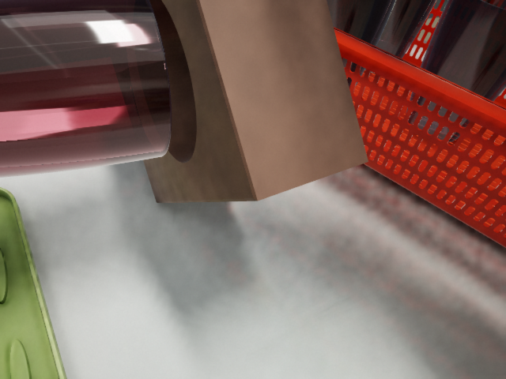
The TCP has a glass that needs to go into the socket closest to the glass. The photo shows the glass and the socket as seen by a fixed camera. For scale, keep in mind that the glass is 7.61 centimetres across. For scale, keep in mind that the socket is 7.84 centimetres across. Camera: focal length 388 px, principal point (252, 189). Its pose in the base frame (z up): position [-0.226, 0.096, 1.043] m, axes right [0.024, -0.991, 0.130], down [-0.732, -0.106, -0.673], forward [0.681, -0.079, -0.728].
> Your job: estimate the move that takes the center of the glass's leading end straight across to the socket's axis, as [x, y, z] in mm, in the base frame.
[-3.8, -2.3, -1.8]

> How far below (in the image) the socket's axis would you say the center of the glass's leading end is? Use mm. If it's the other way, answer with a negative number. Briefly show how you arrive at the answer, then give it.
Leading end at (145, 75), socket at (161, 82)
Gap along the axis ≈ 6.1 mm
Pushed straight in, it lands at (158, 73)
Its miss has a component of 8.9 px up in the image
Scale that way ≈ 2.24 px/mm
Offset = 8.9 / 2.24 = 4.0 mm
So: -4.0

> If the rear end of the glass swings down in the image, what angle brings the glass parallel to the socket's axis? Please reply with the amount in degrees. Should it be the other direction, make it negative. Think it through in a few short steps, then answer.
Leading end at (145, 75)
50 mm back along its center line: (23, 86)
If it were straight, that would be at (26, 96)
The difference has a component of 10.4 px up in the image
At about 2.61 px/mm, that's 10.4 / 2.61 = 4.0 mm
Its rear end leans asin(4.0 / 50) = 5° that way, so its leading end points down in the image
So: +5

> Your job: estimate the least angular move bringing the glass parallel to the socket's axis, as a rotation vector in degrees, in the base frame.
[-3, -2, 4]

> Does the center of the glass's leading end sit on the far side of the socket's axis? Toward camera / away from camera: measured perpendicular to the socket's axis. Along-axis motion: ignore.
yes

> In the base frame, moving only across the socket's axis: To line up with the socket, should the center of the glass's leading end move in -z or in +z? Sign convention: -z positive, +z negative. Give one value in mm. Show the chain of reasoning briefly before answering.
Move down in the image ≈ 4.0 mm, along [-0.47, -0.29, -0.83]
Move away from the camera ≈ -2.7 mm, along [0.71, 0.43, -0.55]
z: 4.0 × -0.83 + -2.7 × -0.55 = -1.8 mm
So: +1.8

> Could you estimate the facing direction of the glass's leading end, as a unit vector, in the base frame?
[0.47, -0.88, -0.05]
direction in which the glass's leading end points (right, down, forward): [0.88, -0.21, 0.43]
